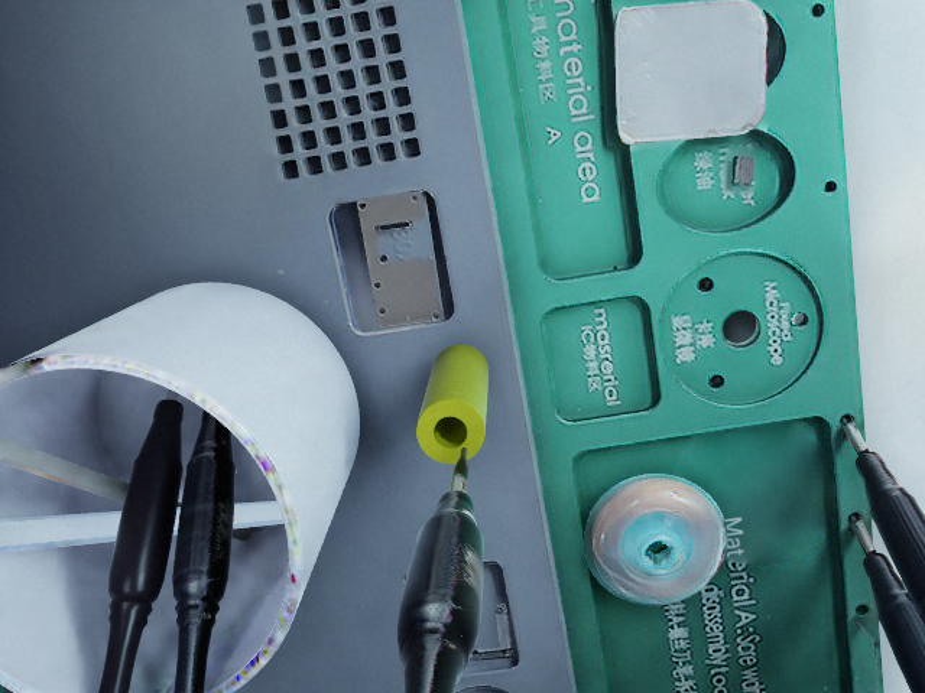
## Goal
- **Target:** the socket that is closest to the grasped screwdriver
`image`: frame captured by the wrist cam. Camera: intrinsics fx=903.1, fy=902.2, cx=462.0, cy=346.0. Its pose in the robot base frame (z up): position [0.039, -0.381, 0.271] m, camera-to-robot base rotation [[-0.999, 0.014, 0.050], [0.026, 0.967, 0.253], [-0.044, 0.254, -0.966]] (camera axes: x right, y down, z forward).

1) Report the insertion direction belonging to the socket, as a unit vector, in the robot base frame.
[0.00, 0.00, -1.00]

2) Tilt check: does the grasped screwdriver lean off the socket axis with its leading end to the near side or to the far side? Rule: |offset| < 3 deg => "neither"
neither

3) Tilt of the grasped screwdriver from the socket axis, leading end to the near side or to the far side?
Far side

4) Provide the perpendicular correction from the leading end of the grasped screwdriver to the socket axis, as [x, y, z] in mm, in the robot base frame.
[3.3, -3.4, 0.0]

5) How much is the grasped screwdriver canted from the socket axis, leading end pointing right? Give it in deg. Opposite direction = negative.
1

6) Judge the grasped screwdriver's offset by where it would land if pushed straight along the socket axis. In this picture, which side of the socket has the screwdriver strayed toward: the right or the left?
It has strayed toward the right.

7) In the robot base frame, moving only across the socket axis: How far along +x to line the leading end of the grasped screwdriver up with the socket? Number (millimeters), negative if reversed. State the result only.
3.3

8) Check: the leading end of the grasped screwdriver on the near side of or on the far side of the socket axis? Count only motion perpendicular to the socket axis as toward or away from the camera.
Far side

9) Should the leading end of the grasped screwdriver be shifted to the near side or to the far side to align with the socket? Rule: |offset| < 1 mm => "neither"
Near side

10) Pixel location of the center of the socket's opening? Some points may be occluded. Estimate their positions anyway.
[450, 432]

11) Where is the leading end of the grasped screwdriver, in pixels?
[464, 448]

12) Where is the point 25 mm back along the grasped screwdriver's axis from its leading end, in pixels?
[458, 487]

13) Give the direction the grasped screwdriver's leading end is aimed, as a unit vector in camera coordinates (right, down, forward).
[0.05, -0.22, 0.97]

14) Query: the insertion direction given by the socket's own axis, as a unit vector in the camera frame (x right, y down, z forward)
[0.04, -0.25, 0.97]

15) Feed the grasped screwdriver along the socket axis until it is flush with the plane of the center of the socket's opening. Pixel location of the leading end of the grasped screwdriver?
[464, 446]

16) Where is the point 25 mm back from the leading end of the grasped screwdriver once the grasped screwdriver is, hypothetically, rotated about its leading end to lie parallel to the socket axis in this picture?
[459, 491]

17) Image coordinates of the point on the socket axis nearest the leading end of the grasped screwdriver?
[450, 434]

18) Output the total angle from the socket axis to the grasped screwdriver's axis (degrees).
2
